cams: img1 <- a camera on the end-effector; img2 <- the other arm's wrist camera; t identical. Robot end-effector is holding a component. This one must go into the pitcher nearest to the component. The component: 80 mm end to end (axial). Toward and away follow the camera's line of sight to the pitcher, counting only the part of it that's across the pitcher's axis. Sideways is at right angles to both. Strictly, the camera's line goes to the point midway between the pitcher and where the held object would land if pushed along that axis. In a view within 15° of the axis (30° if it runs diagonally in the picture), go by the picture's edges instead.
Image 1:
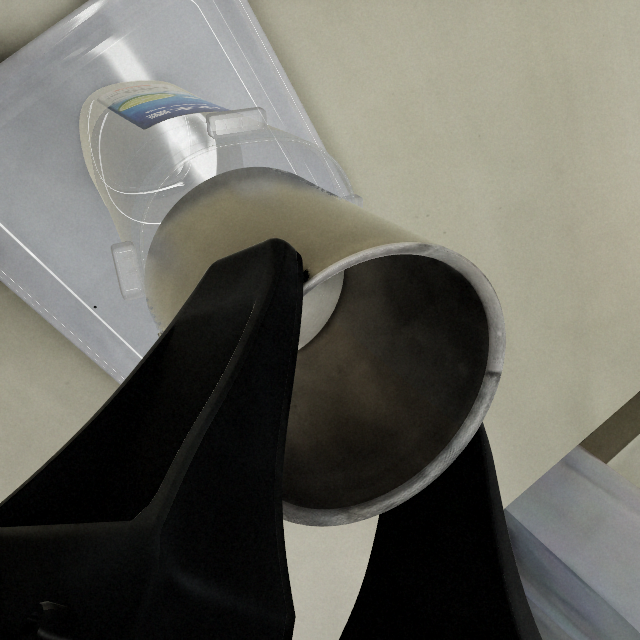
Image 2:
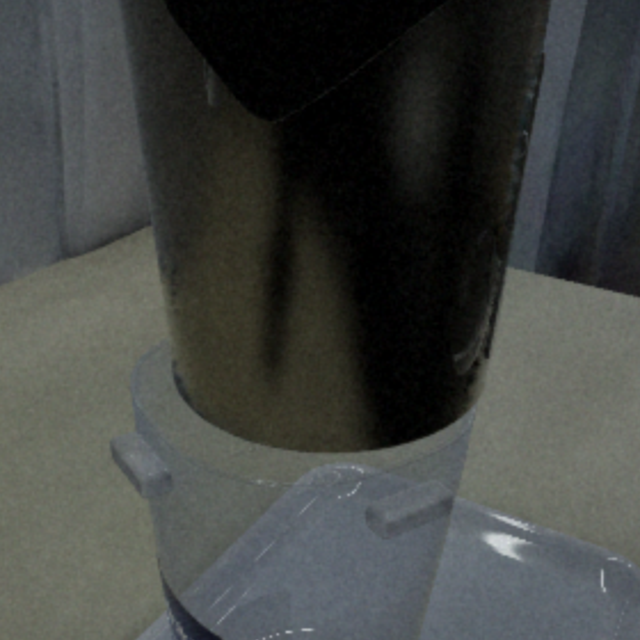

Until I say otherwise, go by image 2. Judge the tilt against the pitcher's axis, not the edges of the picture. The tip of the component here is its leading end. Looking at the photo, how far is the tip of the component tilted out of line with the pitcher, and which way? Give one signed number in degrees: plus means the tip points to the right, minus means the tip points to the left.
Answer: 3°

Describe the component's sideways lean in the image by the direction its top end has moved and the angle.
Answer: Left, 3°

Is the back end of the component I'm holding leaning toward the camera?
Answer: Yes.

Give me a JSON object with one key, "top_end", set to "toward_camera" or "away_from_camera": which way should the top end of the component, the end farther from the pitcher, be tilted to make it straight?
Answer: {"top_end": "away_from_camera"}

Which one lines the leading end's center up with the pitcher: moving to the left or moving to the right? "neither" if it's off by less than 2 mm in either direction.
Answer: left

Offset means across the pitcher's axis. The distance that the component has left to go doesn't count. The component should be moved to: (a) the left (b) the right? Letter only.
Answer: a

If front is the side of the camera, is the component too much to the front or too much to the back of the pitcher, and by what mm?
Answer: Too much to the front, 2.4 mm.

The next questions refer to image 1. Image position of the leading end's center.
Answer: (252, 274)

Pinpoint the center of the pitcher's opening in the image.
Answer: (259, 253)

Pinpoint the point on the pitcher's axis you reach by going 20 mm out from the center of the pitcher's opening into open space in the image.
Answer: (284, 276)

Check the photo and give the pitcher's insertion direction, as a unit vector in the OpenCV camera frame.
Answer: [-0.46, -0.45, 0.77]

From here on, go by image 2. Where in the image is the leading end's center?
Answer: (330, 363)

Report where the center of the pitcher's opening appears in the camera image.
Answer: (302, 381)

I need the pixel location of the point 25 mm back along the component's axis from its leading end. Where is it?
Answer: (331, 254)

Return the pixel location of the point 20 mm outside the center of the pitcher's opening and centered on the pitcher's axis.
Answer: (304, 299)

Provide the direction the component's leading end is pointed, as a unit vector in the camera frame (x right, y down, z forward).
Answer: [-0.01, 0.75, 0.66]

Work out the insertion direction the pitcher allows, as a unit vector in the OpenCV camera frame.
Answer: [-0.05, 0.78, 0.62]

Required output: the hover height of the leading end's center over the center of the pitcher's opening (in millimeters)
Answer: 6.4

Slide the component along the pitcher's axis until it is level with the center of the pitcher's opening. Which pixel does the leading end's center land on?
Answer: (328, 388)

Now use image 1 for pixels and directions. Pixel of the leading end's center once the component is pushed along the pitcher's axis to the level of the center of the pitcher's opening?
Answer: (245, 266)

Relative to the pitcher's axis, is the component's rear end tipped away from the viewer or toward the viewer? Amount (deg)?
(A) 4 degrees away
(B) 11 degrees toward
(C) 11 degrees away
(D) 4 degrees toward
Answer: D

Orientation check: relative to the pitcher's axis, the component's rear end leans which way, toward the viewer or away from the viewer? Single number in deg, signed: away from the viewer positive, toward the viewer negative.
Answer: -4

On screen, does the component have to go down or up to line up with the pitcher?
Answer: Up

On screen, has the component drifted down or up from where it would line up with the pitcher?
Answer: Down
